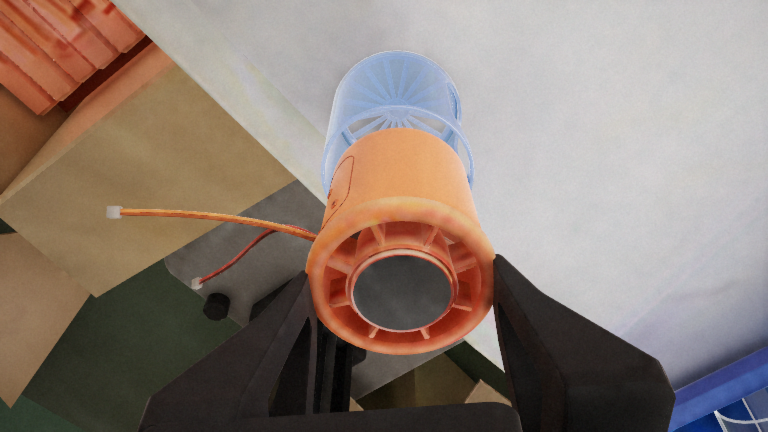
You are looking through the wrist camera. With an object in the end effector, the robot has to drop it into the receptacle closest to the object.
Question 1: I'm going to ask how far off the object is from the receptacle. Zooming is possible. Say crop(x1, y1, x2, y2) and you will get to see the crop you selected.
crop(240, 70, 530, 360)
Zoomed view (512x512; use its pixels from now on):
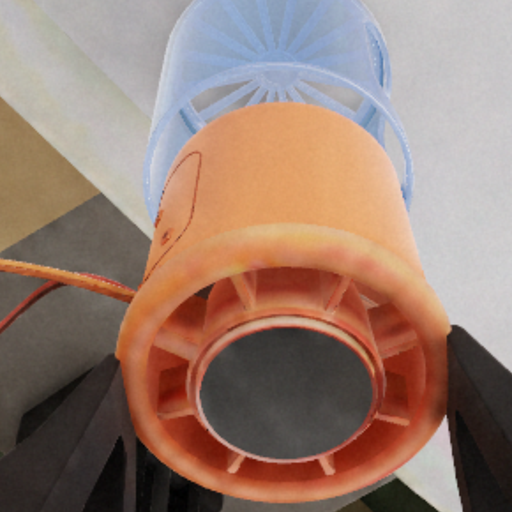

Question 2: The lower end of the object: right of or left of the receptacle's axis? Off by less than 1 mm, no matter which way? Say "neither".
neither

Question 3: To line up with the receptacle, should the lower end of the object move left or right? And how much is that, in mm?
left, 0.6 mm

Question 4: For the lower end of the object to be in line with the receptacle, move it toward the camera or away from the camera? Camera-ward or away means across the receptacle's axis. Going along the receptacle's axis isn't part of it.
toward

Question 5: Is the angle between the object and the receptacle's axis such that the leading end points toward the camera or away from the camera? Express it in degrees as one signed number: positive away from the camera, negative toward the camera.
1.4

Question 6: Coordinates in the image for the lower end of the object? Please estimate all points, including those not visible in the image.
(281, 208)

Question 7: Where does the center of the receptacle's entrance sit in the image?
(278, 186)

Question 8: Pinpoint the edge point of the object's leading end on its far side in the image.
(282, 304)

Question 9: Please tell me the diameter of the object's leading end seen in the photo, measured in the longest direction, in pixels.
239 px

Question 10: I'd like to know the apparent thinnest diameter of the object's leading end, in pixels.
202 px

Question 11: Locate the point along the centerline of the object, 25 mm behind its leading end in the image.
(283, 277)

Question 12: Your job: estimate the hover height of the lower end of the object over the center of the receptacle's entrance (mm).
1.7 mm

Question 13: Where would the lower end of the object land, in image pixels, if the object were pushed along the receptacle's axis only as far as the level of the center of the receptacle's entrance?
(281, 203)

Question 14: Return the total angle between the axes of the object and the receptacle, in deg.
1.4 degrees
